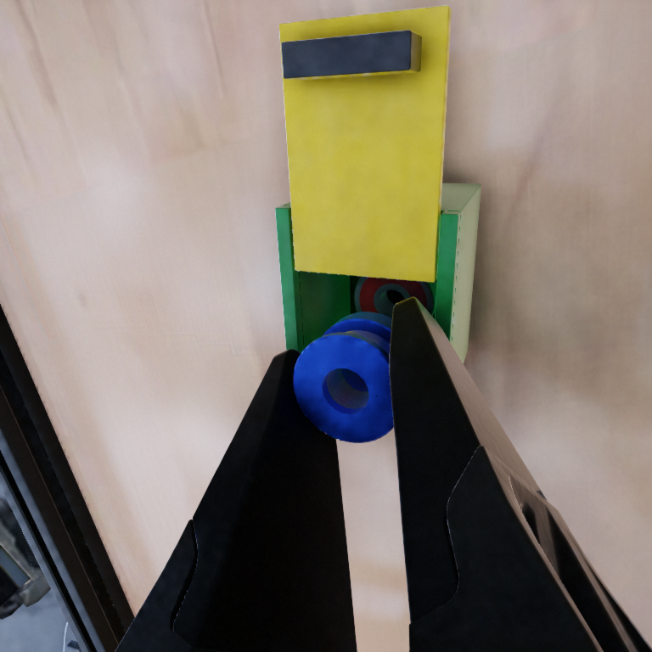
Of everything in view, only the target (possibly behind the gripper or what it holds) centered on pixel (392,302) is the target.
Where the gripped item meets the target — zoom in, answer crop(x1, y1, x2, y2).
crop(230, 260, 480, 510)
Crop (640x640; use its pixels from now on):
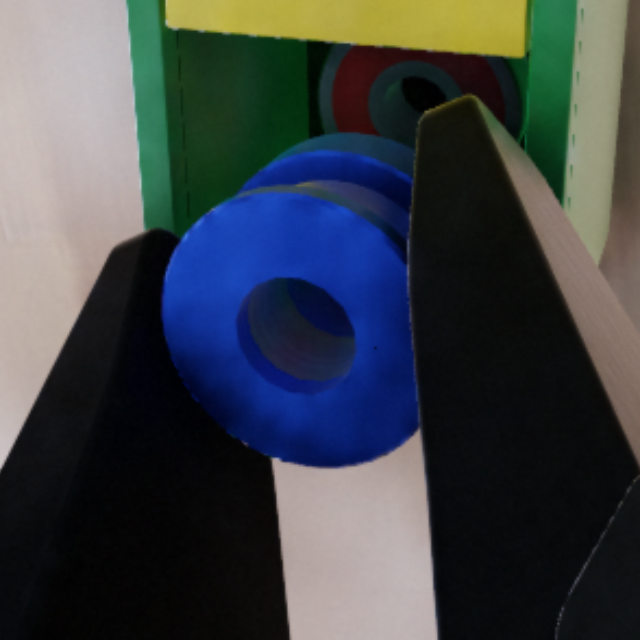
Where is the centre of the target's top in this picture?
(416, 108)
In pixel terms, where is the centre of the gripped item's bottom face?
(362, 258)
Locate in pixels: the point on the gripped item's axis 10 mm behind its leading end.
(316, 312)
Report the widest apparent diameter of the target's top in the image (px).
213 px
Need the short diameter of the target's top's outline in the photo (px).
191 px
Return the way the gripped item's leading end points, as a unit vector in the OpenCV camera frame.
[0.39, -0.31, 0.87]
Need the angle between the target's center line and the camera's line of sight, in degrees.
26°
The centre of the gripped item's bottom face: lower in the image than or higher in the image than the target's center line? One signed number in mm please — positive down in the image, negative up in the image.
+3
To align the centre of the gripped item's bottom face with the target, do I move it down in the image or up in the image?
Up
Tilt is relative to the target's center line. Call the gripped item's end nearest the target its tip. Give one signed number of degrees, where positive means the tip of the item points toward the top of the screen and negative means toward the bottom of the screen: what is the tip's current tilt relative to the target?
-5
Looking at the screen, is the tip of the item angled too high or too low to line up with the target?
Too low
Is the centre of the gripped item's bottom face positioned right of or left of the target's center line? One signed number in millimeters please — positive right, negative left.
+2
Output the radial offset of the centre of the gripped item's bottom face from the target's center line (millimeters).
4 mm
